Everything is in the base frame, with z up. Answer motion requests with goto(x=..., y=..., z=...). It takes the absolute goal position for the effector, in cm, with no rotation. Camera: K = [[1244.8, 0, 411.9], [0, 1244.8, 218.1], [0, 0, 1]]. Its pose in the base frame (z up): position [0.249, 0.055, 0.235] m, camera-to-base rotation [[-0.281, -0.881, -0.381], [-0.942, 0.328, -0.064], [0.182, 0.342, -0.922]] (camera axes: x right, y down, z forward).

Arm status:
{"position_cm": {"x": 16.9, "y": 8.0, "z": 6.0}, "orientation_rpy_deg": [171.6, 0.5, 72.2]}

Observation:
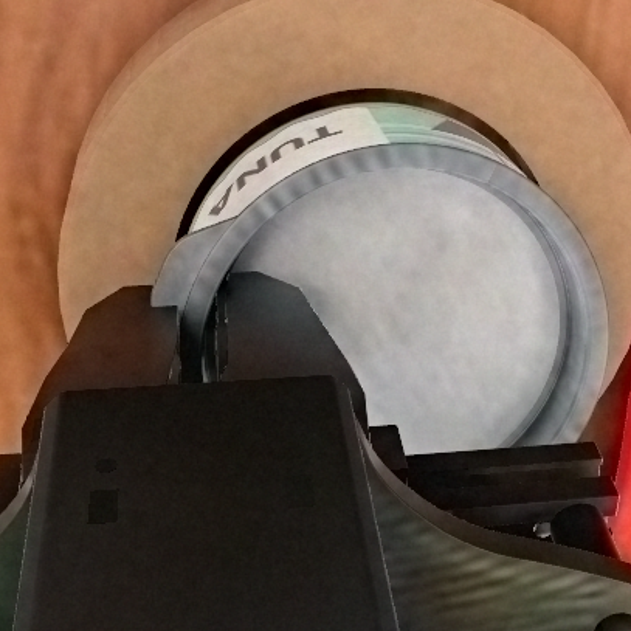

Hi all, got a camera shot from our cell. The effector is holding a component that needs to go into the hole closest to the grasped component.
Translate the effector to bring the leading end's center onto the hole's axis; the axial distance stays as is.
goto(x=16.9, y=8.0, z=6.0)
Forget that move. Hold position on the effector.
goto(x=16.9, y=8.0, z=6.0)
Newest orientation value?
[171.6, 0.5, 72.2]
